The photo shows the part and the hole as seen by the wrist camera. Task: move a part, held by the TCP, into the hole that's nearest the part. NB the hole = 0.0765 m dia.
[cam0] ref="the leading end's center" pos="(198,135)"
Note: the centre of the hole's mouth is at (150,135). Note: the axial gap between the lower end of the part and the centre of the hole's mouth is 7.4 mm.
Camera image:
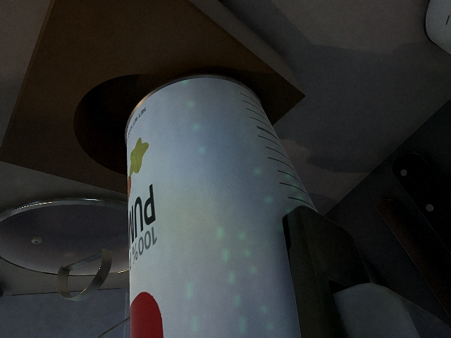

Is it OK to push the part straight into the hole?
Not yet. Swing the part's rear end 4° left, pivoting on its leading end. Move the part 26.3 mm left and 5.4 mm to the far side. Then push it straight in.
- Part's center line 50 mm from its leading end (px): (219,213)
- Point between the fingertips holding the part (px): (235,258)
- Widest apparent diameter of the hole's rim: 145 px
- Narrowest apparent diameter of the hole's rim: 103 px
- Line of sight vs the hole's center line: 43°
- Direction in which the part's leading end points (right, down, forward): [-0.24, -0.75, 0.62]
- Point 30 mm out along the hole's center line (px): (149,177)
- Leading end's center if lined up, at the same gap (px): (150,145)
